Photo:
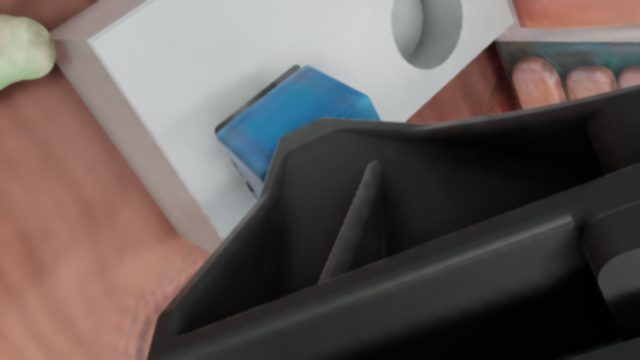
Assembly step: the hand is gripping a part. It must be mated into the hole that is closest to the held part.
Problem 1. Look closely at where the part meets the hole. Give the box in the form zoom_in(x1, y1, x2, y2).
zoom_in(90, 0, 420, 330)
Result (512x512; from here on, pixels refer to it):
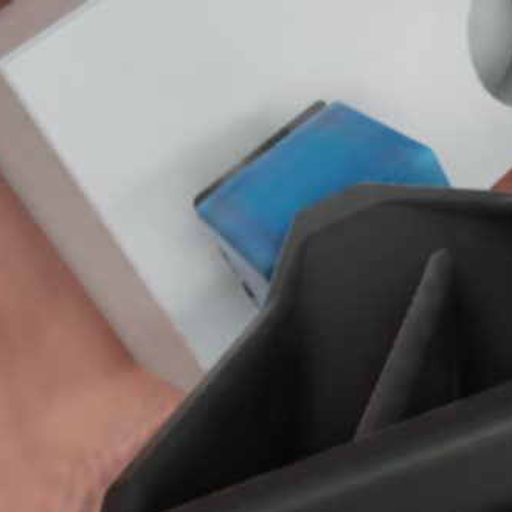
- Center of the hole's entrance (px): (299, 219)
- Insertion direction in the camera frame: [-0.59, -0.17, 0.79]
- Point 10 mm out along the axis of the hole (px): (331, 227)
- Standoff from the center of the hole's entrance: 5.9 mm
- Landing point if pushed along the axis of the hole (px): (288, 213)
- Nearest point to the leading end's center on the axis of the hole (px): (318, 223)
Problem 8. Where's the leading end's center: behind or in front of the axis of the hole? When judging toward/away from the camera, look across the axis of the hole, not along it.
In front
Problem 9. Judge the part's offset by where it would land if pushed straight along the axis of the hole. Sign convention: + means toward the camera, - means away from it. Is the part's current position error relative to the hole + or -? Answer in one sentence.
The error is +.
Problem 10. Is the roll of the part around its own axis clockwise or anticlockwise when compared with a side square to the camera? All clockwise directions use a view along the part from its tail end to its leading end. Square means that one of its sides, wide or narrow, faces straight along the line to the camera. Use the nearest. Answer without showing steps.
Clockwise
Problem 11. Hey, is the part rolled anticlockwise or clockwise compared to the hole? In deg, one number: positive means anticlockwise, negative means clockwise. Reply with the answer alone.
5
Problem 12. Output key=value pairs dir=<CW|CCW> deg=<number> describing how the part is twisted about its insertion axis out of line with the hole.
dir=CCW deg=5
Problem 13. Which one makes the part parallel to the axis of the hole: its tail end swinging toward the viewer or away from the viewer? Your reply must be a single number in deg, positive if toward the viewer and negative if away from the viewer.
-4
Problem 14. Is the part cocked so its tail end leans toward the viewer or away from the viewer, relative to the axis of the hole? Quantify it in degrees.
Toward, 4 deg
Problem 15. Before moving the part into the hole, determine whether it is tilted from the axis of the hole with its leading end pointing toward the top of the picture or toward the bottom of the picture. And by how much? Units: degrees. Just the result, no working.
Up, 13 deg
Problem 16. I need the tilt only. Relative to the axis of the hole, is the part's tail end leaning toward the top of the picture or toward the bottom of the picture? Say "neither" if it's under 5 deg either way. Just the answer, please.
Down
